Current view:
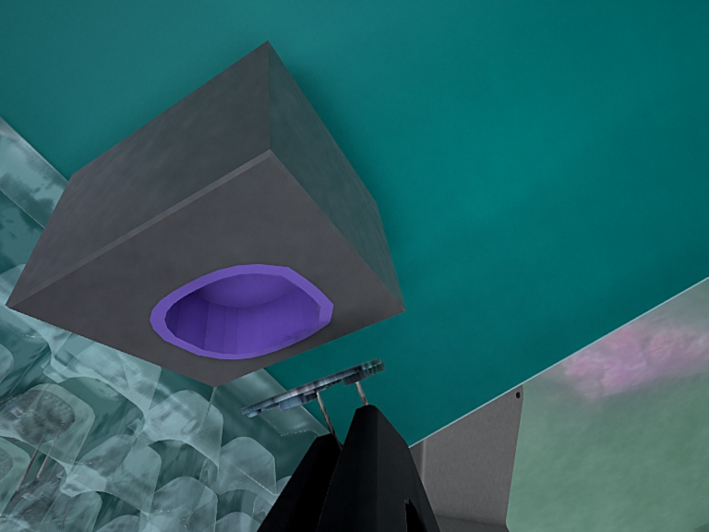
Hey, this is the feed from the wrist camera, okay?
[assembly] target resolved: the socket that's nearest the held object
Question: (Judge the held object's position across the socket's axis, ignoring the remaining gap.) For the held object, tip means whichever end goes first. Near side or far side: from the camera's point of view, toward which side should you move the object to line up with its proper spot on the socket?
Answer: Far side

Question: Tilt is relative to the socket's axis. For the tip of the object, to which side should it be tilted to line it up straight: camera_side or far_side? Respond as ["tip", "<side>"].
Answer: ["tip", "far_side"]

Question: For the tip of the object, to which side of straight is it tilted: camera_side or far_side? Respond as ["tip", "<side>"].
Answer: ["tip", "camera_side"]

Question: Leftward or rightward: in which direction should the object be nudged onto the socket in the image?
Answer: Leftward

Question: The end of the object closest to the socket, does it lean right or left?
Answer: It leans left.

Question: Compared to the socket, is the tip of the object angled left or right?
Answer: Left.
